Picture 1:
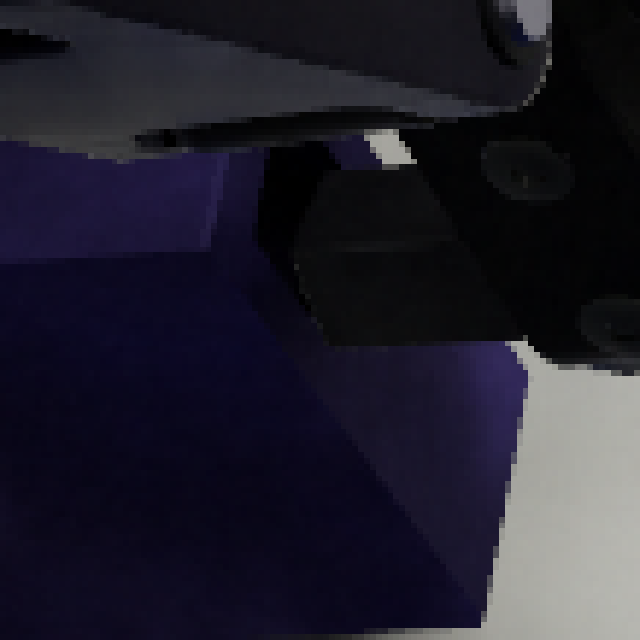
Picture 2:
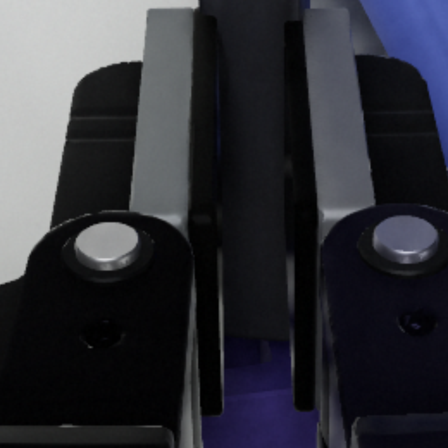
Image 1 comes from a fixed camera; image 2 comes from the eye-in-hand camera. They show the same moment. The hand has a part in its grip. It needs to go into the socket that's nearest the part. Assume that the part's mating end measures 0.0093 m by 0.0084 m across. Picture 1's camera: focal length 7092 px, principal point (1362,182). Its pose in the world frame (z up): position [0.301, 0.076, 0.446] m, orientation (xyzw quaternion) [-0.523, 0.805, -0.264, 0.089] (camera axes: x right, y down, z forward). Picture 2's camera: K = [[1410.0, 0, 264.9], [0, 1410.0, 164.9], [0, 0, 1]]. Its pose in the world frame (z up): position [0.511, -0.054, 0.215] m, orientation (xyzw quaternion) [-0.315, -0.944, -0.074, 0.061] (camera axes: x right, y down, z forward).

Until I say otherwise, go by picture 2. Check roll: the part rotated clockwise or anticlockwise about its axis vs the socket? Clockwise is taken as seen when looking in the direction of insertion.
clockwise
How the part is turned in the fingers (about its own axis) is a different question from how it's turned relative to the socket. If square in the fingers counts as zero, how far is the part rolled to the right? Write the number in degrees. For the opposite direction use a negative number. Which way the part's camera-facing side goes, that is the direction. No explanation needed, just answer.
-10
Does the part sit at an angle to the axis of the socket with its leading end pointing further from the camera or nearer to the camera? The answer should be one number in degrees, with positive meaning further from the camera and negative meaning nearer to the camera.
1
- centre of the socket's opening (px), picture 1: (298,203)
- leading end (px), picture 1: (324,260)
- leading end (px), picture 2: (261,319)
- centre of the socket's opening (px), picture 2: (217,341)
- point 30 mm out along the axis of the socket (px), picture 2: (209,105)
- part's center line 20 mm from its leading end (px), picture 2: (257,165)
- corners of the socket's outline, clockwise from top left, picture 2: (162,321), (258,310), (274,363), (174,375)
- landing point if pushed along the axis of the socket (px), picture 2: (262,341)
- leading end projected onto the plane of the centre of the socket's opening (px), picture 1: (279,262)
